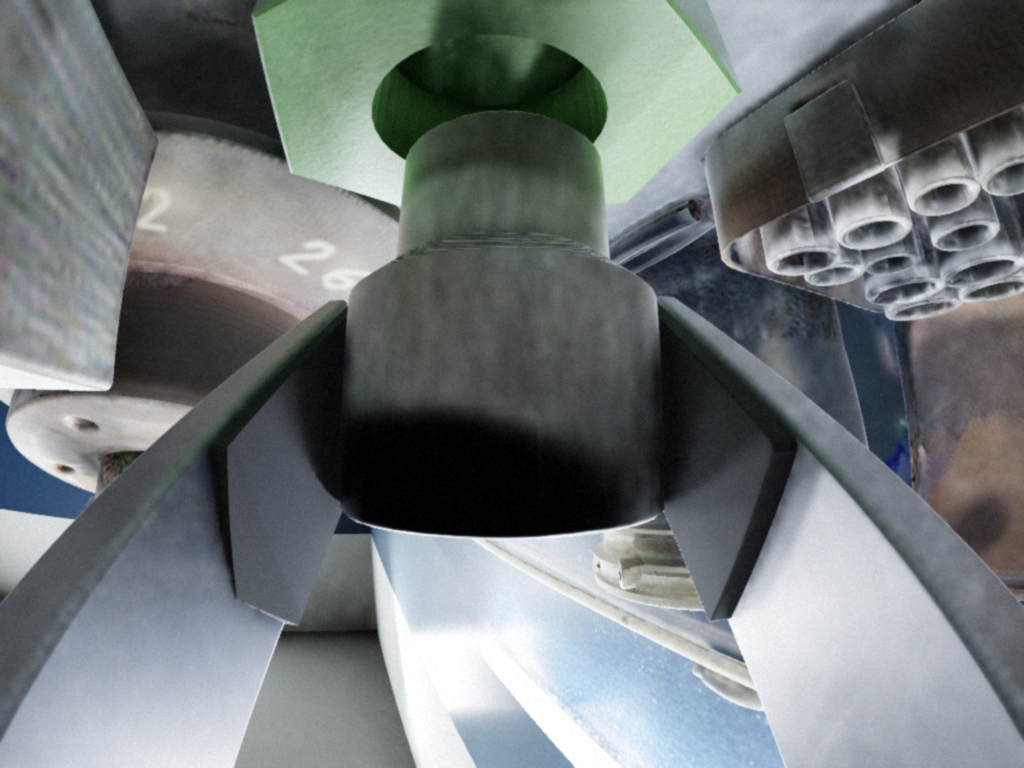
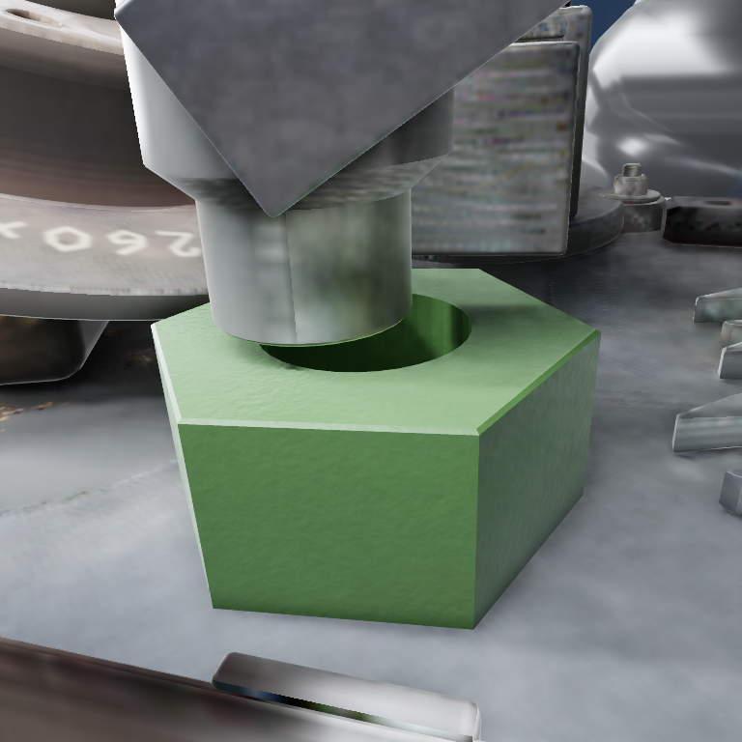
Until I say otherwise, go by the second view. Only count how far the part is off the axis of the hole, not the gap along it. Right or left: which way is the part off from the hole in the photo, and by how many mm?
Left, 10 mm
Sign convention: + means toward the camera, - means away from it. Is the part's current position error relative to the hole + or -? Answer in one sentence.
The error is +.
